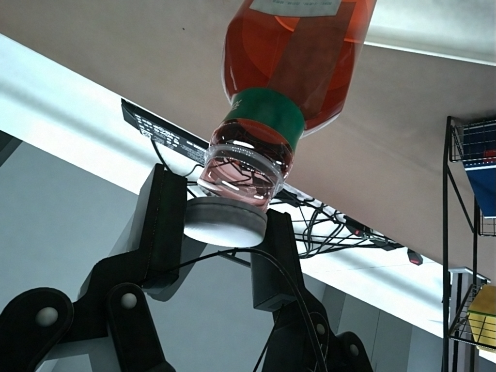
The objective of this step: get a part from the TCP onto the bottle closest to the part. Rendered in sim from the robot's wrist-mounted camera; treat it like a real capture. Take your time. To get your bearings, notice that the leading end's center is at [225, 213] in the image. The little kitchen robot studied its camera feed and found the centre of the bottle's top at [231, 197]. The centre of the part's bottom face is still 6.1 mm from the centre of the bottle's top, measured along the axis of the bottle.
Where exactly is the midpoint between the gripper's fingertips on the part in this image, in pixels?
[220, 197]
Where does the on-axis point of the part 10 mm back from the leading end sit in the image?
[222, 233]
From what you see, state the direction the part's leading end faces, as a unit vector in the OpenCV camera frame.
[0.13, -0.90, 0.42]
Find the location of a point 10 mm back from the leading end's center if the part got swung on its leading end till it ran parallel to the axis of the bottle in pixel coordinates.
[217, 231]
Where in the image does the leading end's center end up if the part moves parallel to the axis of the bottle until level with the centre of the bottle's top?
[230, 201]
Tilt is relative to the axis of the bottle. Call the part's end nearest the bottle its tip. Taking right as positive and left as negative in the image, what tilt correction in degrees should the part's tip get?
14°
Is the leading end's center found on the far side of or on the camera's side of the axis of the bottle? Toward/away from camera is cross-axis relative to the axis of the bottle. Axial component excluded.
Far side
